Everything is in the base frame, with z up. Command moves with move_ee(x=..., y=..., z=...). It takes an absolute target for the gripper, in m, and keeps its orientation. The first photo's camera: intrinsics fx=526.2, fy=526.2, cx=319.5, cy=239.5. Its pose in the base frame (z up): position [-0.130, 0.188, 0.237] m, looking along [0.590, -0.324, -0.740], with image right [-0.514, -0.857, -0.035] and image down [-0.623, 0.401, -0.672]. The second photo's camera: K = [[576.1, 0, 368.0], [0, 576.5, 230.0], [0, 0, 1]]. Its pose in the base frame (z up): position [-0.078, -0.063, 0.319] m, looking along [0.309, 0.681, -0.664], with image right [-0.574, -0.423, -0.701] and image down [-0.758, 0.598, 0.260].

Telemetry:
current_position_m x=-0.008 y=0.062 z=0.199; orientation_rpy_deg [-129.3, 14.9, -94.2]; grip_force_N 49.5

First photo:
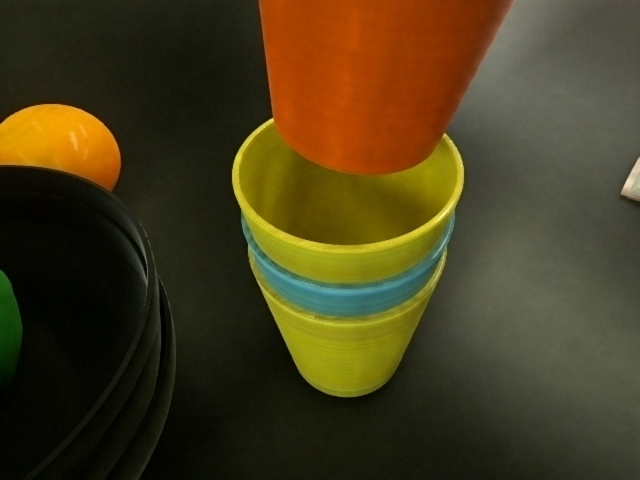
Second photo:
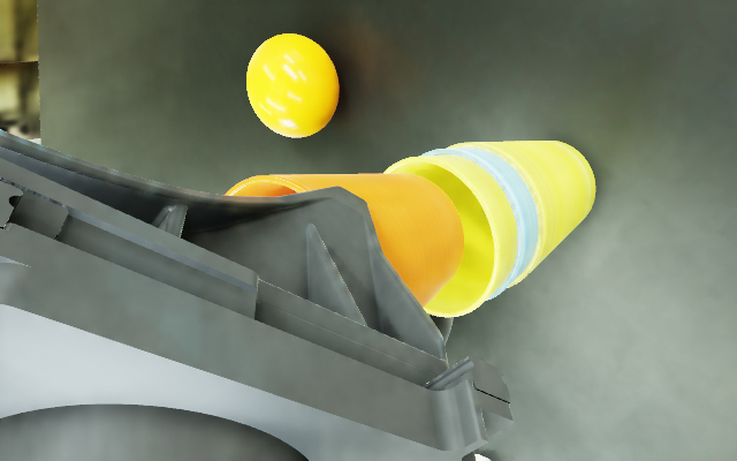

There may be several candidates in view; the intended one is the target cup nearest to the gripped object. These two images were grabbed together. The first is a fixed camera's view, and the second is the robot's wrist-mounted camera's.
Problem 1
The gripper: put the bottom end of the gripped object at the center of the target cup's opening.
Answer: move_ee(x=-0.011, y=0.068, z=0.187)
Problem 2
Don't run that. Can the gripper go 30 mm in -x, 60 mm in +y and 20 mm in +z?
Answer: move_ee(x=-0.038, y=0.122, z=0.219)
